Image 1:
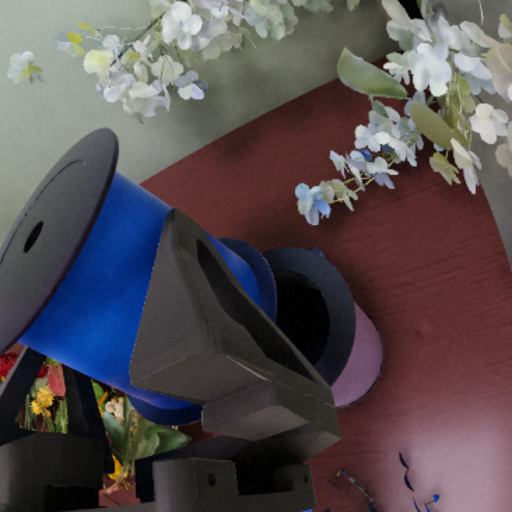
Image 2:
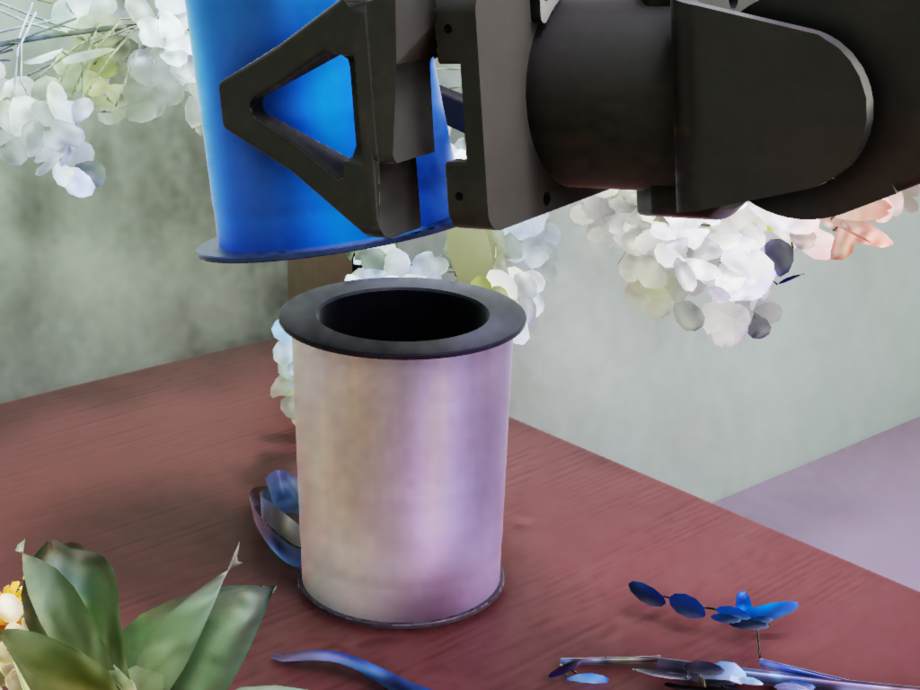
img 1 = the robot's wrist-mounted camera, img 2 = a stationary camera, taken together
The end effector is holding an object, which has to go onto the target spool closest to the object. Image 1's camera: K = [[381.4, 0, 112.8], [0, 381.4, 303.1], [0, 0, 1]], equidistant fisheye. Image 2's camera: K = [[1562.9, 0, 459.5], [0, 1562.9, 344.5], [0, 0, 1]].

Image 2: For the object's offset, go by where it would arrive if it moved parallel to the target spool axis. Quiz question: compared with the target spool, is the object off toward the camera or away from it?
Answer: Toward it
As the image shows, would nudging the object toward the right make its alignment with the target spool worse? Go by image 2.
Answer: No
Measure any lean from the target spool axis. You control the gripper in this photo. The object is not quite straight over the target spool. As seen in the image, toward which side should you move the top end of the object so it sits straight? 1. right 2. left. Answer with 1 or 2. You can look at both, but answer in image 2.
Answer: 1
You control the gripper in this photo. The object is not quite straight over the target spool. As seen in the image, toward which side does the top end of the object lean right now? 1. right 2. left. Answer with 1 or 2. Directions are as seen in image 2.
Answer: 2
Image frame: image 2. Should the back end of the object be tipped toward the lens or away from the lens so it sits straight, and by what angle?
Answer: Toward the lens, 7.1°
